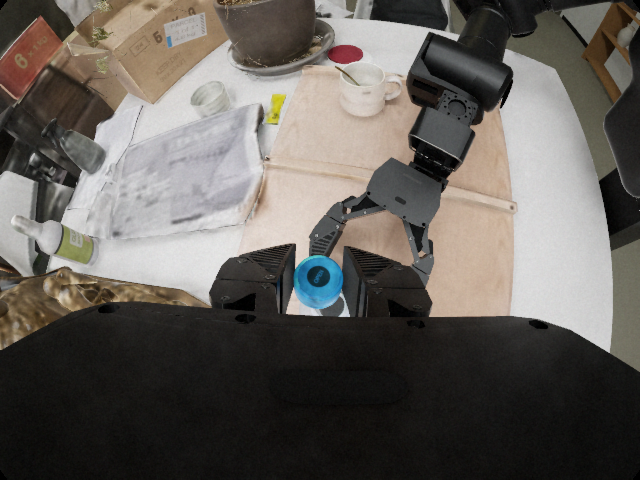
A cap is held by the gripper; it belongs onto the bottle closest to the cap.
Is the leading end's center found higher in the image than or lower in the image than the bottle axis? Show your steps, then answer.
Leading end at (317, 286), bottle at (329, 304)
Gap along the axis ≈ 25.6 mm
Pushed straight on, it lands at (321, 291)
Its miss has a component of 13.5 px toward the top of the picture
Scale that way ≈ 1.33 px/mm
Offset = 13.5 / 1.33 = 10.2 mm
Answer: higher
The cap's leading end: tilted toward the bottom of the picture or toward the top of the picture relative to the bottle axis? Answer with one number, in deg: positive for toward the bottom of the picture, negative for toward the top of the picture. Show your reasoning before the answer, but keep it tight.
Leading end at (317, 286)
10 mm back along its center line: (318, 280)
If it were straight, that would be at (315, 284)
The difference has a component of 3.8 px toward the top of the picture
At about 1.59 px/mm, that's 3.8 / 1.59 = 2.4 mm
Its back end leans asin(2.4 / 10) = 14° that way, so its leading end points toward the bottom of the picture
Answer: 14
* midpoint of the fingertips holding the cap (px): (318, 265)
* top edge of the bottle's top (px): (329, 287)
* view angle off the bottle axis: 5°
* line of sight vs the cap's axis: 21°
